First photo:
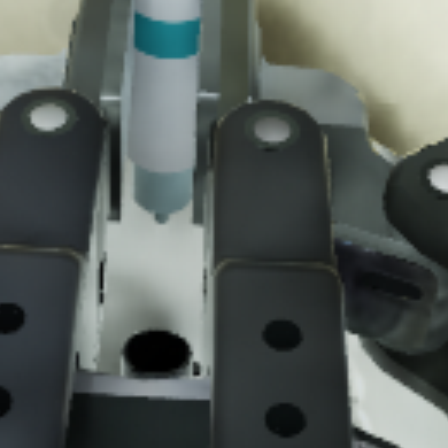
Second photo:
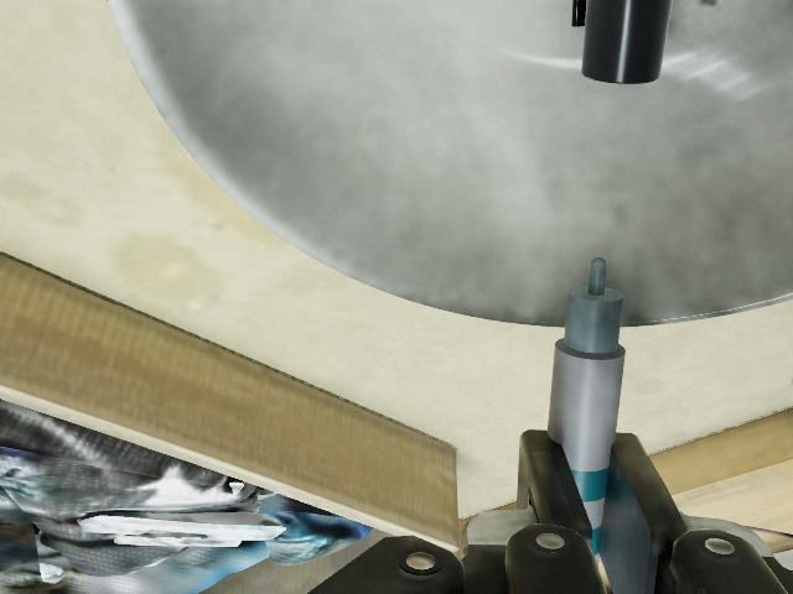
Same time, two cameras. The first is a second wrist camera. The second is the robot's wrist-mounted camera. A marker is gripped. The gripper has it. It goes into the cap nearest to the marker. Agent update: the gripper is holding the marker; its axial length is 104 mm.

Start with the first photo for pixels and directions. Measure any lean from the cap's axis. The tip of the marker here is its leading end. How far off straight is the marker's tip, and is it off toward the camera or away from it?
10°, away from the camera

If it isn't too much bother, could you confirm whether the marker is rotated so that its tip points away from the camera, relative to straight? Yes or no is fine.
Yes

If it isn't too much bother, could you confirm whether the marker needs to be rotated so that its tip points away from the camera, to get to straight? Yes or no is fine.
No

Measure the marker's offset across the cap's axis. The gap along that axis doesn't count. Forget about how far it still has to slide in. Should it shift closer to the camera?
No

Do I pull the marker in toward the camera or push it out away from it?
Push it out away from the camera, 3 mm.

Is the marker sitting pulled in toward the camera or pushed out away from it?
Pulled in toward the camera, 3 mm.
